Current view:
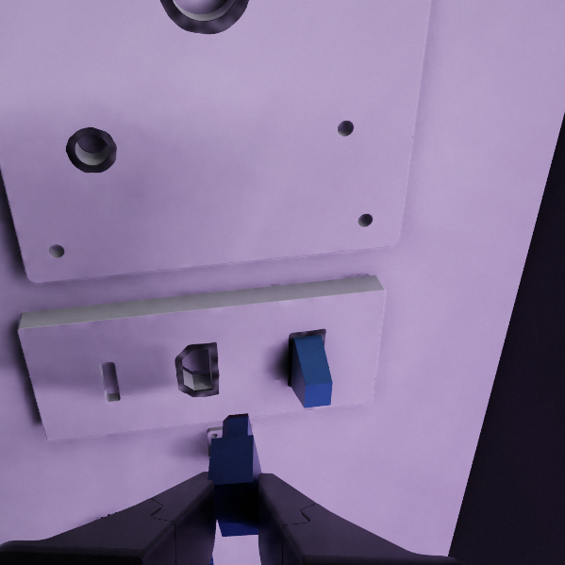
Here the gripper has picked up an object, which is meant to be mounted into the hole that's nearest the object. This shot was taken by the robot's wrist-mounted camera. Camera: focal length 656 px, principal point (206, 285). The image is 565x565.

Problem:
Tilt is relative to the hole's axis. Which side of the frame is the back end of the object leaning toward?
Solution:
Left
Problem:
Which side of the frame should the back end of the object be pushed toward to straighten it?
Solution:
Right
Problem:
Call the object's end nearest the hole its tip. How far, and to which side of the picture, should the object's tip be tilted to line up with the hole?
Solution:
10° to the left
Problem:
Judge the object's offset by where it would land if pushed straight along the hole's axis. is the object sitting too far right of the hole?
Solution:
yes
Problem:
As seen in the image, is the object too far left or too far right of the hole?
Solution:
Too far right
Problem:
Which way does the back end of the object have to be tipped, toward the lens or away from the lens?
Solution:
Away from the lens
